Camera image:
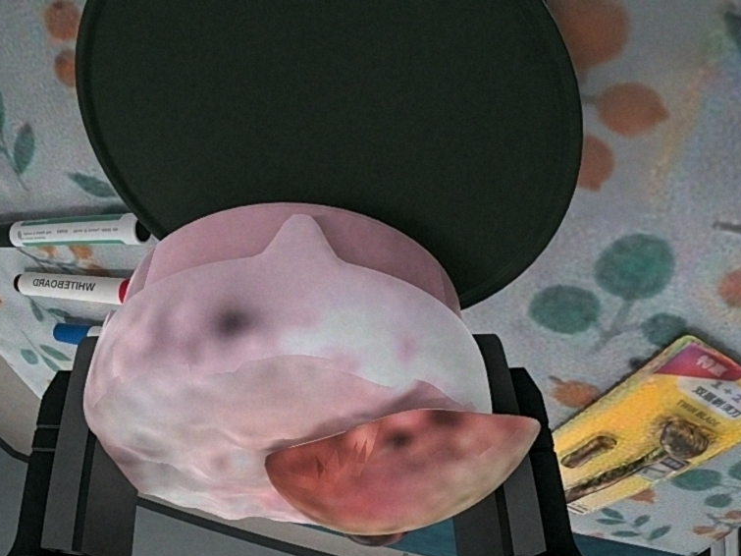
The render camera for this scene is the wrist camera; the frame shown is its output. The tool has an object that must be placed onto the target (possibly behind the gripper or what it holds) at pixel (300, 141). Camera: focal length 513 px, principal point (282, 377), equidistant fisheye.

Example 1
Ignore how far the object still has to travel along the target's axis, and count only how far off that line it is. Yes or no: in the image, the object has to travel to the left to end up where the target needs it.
Yes
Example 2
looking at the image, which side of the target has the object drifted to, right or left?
right
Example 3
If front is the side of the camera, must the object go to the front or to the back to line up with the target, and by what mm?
To the front, 30.2 mm.
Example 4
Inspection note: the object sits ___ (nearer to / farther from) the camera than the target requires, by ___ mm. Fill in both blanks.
Farther from, 30.2 mm
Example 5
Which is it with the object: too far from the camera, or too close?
Too far from the camera, 30.2 mm.
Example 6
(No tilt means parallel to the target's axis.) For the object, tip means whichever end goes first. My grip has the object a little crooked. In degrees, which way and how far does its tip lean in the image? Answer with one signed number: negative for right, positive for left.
16°
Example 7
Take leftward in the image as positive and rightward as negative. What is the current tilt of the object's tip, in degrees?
16°
